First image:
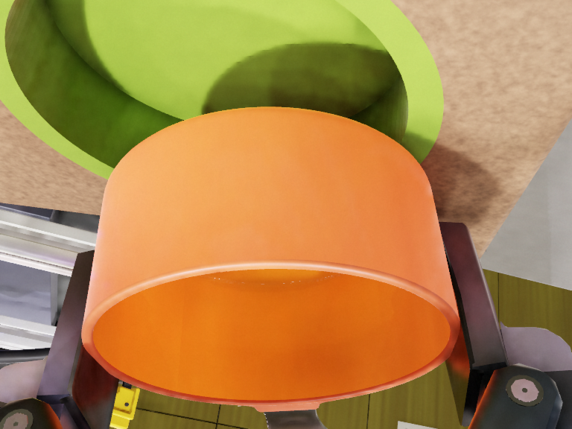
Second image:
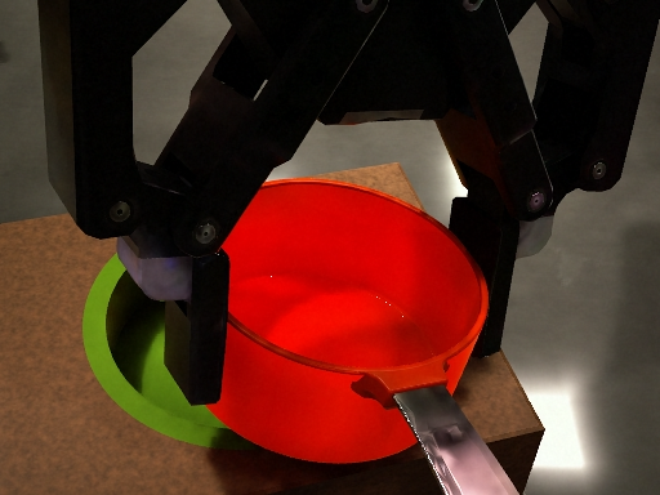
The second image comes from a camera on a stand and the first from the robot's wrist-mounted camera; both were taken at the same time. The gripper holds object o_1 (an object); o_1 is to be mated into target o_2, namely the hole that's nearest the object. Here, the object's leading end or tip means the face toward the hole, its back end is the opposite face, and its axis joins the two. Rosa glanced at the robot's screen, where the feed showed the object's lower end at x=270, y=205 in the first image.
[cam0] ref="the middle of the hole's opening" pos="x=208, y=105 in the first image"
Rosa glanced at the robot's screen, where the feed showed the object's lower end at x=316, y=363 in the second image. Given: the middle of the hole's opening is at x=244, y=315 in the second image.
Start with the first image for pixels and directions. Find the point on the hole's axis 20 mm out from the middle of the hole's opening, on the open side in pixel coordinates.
x=187, y=196
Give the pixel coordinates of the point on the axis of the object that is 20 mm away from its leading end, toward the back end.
x=271, y=288
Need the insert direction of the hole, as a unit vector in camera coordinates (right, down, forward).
[0.13, -0.88, 0.45]
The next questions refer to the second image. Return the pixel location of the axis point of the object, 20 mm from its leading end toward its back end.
x=331, y=305
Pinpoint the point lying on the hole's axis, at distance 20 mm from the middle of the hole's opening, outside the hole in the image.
x=244, y=265
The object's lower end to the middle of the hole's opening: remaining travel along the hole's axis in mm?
6.2 mm
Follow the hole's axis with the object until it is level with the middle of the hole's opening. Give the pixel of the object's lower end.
x=315, y=378
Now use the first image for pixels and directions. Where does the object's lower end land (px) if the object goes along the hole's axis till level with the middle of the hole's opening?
x=274, y=181
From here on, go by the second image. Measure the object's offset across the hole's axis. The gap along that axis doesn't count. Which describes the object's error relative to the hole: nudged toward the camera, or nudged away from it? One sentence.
It's nudged toward the camera.
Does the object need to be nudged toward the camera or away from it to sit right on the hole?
Away from it
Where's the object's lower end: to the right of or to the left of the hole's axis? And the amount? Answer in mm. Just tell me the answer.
20.1 mm right
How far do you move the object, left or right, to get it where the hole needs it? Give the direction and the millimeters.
20.1 mm left
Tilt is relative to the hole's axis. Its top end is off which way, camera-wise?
Away from the camera.
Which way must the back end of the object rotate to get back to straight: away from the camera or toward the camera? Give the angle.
Toward the camera, 7°
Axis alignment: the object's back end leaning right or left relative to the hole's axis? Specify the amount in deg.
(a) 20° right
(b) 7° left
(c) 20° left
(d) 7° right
d
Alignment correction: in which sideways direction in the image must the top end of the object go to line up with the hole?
Left
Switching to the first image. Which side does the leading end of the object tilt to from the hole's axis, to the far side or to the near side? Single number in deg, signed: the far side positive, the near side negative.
+6
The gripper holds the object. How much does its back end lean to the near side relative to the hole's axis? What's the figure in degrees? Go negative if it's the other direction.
+6
